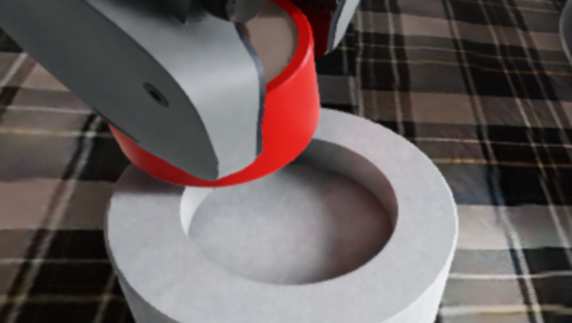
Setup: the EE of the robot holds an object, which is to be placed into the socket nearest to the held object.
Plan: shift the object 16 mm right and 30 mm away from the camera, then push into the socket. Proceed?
No. That move goes the wrong way. Swing the object's top 7.2° right and 5.9° away from the camera, pivoting on its leading end. Move the object 16 mm right and 30 mm towards the camera. Then push it straight in.
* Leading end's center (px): (223, 117)
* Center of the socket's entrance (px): (294, 201)
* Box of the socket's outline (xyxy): [180, 136, 398, 284]
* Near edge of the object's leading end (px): (228, 189)
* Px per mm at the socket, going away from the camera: 2.8
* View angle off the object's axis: 48.9°
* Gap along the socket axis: 4 mm
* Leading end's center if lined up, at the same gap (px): (294, 189)
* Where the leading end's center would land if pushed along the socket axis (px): (225, 130)
